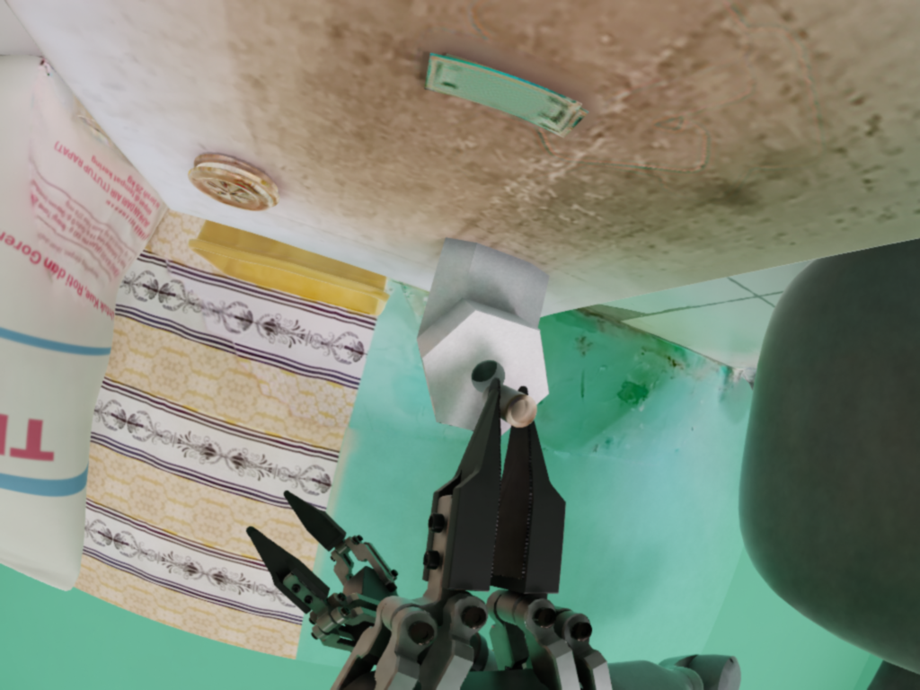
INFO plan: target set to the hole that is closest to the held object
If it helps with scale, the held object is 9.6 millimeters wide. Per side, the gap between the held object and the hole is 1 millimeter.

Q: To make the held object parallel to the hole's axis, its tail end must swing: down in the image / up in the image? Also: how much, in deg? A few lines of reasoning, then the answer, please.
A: Leading end at (495, 397)
20 mm back along its center line: (521, 411)
If it were straight, that would be at (511, 421)
The difference has a component of 9.4 px up in the image
At about 3.31 px/mm, that's 9.4 / 3.31 = 2.8 mm
Its tail end leans asin(2.8 / 20) = 8° that way, so its leading end points down in the image
So: Down, 8°
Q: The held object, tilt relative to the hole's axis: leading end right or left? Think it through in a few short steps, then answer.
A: Leading end at (495, 397)
20 mm back along its center line: (521, 411)
If it were straight, that would be at (511, 421)
The difference has a component of 10.1 px right
At about 3.47 px/mm, that's 10.1 / 3.47 = 2.9 mm
Its tail end leans asin(2.9 / 20) = 8° that way, so its leading end points left
So: Left
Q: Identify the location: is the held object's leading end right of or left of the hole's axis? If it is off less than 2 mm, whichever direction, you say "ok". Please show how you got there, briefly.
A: Leading end at (495, 397), hole at (488, 376)
Gap along the axis ≈ 6.4 mm
Pushed straight in, it lands at (491, 390)
Its miss has a component of 3.0 px right
Scale that way ≈ 2.95 px/mm
Offset = 3.0 / 2.95 = 1.0 mm
So: ok
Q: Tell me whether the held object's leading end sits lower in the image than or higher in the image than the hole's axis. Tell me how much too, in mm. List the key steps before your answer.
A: Leading end at (495, 397), hole at (488, 376)
Gap along the axis ≈ 6.4 mm
Pushed straight in, it lands at (491, 390)
Its miss has a component of 13.8 px down in the image
Scale that way ≈ 2.86 px/mm
Offset = 13.8 / 2.86 = 4.8 mm
So: Lower, 4.8 mm
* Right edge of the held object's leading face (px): (509, 395)
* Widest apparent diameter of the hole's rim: 35 px
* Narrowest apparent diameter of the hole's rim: 32 px
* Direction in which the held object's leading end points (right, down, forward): [-0.29, -0.09, 0.95]
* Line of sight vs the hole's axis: 22°
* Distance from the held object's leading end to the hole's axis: 4.9 mm
